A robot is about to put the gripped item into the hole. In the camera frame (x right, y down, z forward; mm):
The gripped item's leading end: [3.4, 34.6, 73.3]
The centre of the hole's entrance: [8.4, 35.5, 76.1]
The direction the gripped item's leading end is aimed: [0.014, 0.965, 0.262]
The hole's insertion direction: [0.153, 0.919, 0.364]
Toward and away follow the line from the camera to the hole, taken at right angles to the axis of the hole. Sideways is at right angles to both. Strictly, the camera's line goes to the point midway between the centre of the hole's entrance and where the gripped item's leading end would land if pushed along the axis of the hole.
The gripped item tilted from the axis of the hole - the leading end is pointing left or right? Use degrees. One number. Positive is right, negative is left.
-8

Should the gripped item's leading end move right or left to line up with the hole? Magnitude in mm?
Right, 4.8 mm

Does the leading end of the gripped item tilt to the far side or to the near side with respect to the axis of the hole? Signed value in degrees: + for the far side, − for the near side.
-6

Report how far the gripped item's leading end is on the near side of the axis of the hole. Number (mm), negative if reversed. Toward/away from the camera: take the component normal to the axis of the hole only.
+2.0
